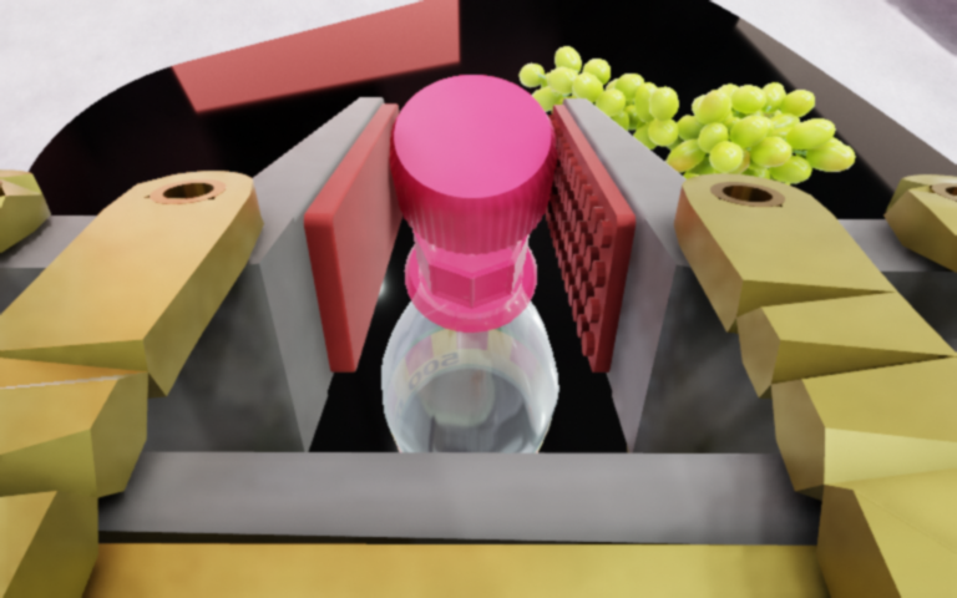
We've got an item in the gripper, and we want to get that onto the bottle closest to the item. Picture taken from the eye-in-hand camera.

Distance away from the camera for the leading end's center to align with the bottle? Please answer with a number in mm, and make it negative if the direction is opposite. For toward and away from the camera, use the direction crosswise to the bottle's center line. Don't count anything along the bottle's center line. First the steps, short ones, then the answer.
Leading end at [473, 188], bottle at [471, 229]
Gap along the axis ≈ 10.2 mm
Pushed straight on, it lands at [472, 220]
Its miss has a component of 8.8 px farther from the camera
Scale that way ≈ 3.67 px/mm
Offset = 8.8 / 3.67 = 2.4 mm
Answer: -2.4
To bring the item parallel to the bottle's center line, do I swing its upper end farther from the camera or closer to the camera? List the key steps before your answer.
If it were straight, the item would be seen about 42° from end-on
It's seen about 36° from end-on
Its upper end leans 42 - 36 = 6° closer to the camera, so its leading end points farther from the camera
Answer: farther
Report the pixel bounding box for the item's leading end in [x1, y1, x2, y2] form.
[397, 129, 549, 254]
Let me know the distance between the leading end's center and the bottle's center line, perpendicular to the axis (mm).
2.4
